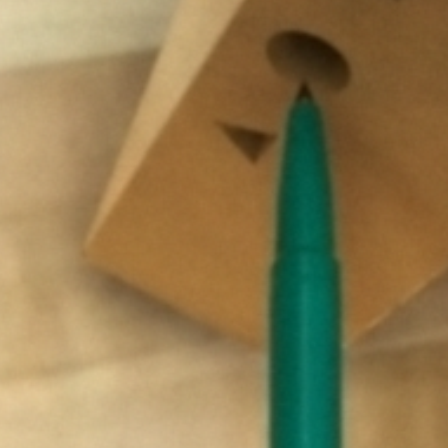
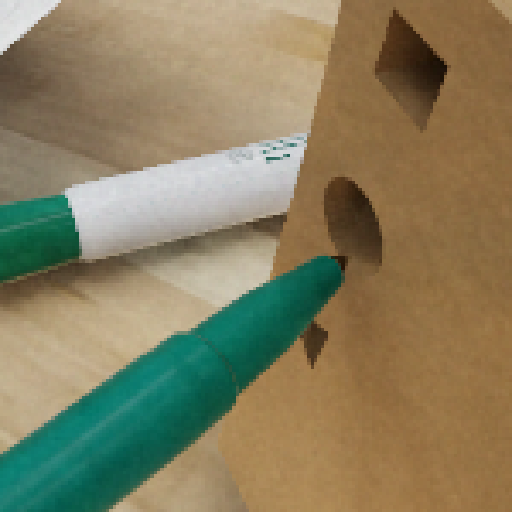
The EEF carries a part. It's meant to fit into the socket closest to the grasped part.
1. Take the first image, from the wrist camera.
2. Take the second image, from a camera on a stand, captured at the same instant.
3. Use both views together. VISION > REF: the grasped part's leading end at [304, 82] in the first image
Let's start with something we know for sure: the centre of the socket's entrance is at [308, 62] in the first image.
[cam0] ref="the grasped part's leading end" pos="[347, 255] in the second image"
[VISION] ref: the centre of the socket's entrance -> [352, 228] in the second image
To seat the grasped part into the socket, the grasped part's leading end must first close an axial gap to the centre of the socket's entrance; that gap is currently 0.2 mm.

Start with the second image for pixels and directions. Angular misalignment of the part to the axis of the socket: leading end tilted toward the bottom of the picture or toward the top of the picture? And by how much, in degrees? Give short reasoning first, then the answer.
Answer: Leading end at [347, 255]
30 mm back along its center line: [126, 430]
If it were straight, that would be at [58, 359]
The difference has a component of 82.6 px toward the bottom of the picture
At about 12.02 px/mm, that's 82.6 / 12.02 = 6.9 mm
Its tail end leans asin(6.9 / 30) = 13° that way, so its leading end points toward the top of the picture
So: 13 degrees up
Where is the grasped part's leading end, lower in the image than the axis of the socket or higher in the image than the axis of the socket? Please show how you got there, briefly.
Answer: Leading end at [347, 255], socket at [352, 228]
Gap along the axis ≈ 0.2 mm
Pushed straight in, it lands at [349, 255]
Its miss has a component of 24.6 px toward the bottom of the picture
Scale that way ≈ 10.48 px/mm
Offset = 24.6 / 10.48 = 2.3 mm
So: lower
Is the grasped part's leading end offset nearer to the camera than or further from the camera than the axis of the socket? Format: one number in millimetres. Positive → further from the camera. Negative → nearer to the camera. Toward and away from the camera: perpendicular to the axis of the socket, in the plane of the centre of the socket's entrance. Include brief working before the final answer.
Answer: The second image: leading end at [347, 255], socket at [352, 228]
The first image: leading end at [304, 82], socket at [308, 62]
Let g be the gap along the axis, d the offset away from the second image's camera, and s the offset downward in the second image
s ≈ 2.3 mm
In the second image it looks 1.3 mm out along the axis: 0.87 g + 0.49 d - 0.01 s = 1.3
In the first image it looks 0.4 mm across the axis (right is positive): -0.61 d + 0.79 s = 0.4
Solving: g = 0.2 mm, d = 2.3 mm
So: 2.3
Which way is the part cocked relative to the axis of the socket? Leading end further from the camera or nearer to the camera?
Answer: further
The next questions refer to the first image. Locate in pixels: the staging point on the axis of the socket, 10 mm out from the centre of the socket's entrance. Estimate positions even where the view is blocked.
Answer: [275, 147]
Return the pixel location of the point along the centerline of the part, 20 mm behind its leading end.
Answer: [305, 255]
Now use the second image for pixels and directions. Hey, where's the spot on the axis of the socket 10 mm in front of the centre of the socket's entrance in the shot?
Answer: [262, 259]
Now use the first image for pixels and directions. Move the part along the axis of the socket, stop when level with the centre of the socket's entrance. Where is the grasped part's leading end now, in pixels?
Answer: [305, 80]
